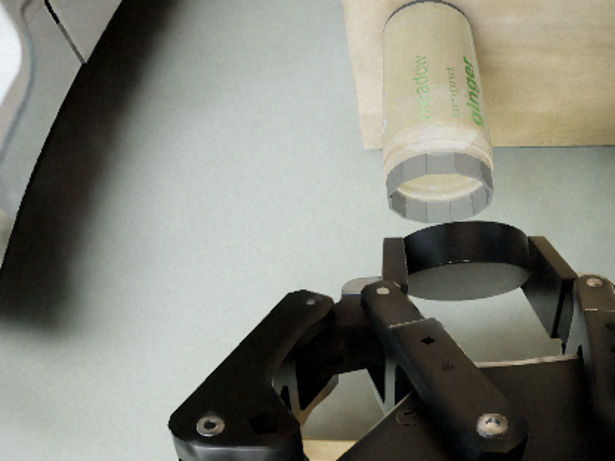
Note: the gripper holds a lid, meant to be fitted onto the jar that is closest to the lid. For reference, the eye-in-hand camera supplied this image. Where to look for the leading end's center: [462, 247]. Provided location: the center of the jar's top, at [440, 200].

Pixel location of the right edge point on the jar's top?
[493, 195]
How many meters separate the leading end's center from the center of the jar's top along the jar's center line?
0.022 m
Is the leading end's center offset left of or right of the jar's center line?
right
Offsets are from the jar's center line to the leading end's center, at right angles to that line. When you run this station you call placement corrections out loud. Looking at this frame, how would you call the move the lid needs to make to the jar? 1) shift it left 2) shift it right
1
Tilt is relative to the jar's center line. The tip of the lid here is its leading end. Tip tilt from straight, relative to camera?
2° toward the camera.
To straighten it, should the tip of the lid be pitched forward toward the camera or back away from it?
The tip should be pitched back away from the camera.
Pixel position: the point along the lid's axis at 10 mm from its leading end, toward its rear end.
[463, 273]
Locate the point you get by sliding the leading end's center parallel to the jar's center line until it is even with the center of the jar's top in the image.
[458, 195]
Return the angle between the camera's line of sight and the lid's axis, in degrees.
69°
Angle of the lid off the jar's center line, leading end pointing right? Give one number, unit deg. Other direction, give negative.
0
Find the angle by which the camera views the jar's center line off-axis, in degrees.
61°
